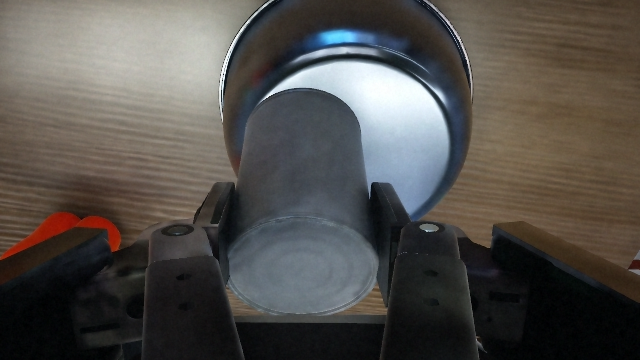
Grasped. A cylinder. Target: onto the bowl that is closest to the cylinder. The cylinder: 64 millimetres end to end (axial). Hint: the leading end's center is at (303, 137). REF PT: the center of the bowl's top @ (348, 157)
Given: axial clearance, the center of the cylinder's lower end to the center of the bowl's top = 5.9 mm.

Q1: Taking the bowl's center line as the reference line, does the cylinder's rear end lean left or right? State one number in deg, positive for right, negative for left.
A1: 2
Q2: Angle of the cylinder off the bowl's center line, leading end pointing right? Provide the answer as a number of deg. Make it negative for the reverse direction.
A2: -2
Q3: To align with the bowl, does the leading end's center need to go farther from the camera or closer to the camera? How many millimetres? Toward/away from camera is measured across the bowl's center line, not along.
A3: 12 mm farther
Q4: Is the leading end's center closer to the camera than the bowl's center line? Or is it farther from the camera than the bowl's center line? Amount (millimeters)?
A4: 12 mm closer
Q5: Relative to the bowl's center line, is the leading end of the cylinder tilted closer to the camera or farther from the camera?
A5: Closer
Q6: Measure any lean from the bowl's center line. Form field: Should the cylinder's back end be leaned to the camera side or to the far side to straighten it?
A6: The back end should be leaned 8° to the camera side.
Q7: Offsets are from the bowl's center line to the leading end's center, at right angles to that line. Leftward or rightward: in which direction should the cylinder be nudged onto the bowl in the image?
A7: Rightward
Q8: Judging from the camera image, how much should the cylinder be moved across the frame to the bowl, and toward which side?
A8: 17 mm toward the right
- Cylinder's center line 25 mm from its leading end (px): (302, 181)
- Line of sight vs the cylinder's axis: 35 degrees
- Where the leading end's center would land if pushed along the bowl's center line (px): (303, 130)
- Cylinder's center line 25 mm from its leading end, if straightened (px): (299, 173)
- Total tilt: 8 degrees
